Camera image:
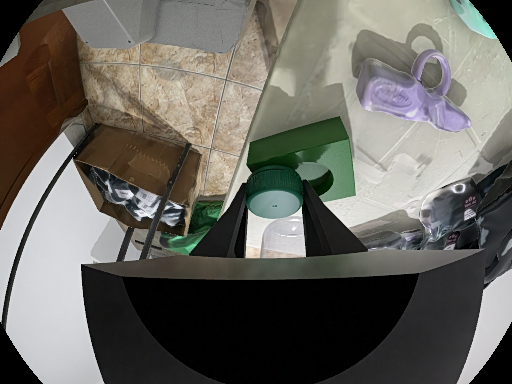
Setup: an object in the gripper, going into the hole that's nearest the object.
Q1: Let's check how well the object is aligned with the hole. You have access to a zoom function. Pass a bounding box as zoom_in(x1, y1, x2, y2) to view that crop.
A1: zoom_in(190, 100, 410, 320)
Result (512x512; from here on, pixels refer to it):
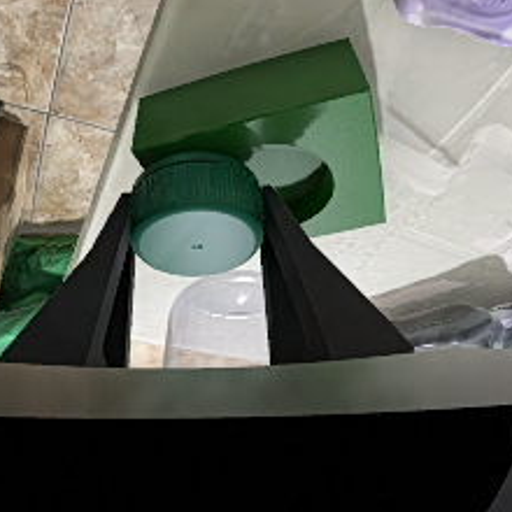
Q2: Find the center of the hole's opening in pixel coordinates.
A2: [267, 192]
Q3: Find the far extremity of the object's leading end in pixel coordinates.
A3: [200, 235]
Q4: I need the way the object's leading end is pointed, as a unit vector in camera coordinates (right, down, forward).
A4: [0.02, -0.79, 0.61]
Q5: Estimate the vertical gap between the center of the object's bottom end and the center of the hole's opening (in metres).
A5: 0.003 m
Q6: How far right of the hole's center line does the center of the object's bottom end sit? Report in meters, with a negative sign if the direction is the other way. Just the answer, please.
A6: -0.024
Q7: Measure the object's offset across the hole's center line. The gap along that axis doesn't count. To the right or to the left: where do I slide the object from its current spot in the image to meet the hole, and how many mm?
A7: To the right, 24 mm
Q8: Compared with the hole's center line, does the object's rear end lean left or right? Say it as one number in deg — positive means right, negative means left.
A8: +3.7
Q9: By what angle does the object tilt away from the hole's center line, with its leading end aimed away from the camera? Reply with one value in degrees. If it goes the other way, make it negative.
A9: +0.4
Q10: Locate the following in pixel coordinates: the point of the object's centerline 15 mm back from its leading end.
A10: [198, 235]
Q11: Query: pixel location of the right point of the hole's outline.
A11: [333, 190]
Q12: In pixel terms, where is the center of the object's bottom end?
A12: [196, 198]
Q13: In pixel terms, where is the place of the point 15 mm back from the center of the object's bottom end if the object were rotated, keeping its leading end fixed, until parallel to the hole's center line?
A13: [194, 235]
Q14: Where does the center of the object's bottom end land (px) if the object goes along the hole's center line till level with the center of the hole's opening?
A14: [196, 192]
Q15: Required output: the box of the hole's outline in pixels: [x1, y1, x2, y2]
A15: [200, 144, 334, 231]
